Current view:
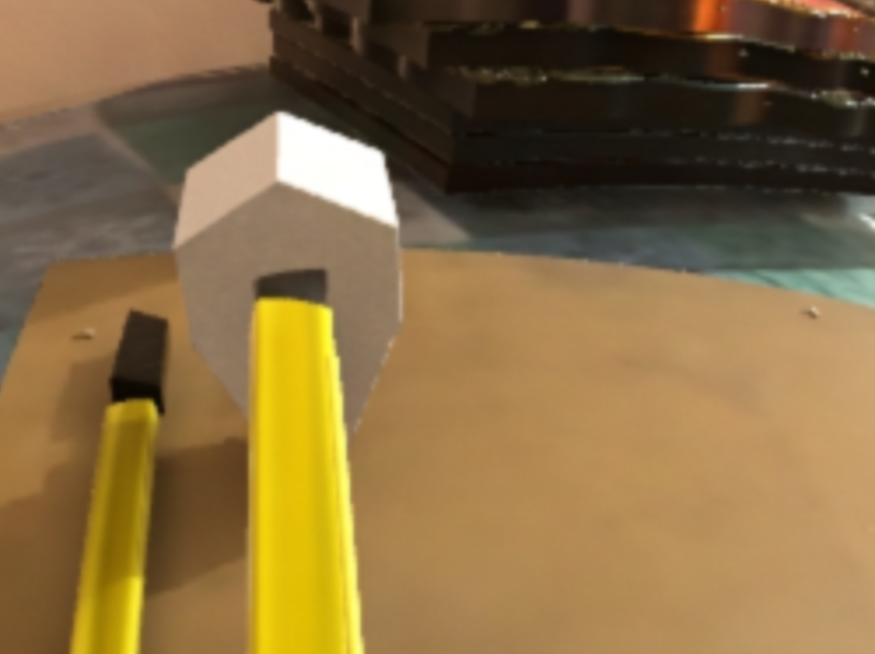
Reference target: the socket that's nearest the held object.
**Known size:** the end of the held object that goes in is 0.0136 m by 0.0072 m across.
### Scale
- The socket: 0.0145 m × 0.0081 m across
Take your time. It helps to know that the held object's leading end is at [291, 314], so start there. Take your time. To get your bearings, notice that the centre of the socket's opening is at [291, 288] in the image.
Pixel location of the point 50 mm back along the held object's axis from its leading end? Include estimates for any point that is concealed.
[297, 523]
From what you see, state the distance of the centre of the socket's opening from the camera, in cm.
22.2 cm
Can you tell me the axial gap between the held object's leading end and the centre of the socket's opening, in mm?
26.8 mm
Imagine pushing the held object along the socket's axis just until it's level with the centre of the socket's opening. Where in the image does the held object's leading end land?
[290, 251]
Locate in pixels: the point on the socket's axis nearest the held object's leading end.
[292, 354]
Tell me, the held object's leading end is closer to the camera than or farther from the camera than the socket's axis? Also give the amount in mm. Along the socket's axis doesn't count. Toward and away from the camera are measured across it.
Closer, 8.3 mm
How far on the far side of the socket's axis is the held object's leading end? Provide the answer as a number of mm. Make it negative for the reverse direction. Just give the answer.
-8.3
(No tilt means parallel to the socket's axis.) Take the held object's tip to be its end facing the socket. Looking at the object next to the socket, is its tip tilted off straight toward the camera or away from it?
Its tip is tilted off toward the camera.
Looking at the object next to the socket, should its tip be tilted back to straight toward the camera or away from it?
Its tip should be tilted back away from the camera.
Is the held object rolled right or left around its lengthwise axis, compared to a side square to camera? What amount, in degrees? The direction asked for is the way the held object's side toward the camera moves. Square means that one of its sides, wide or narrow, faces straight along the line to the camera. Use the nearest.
Right, 11.8 degrees
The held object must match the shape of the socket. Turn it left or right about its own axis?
Left
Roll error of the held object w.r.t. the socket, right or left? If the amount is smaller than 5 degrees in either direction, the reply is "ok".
Right
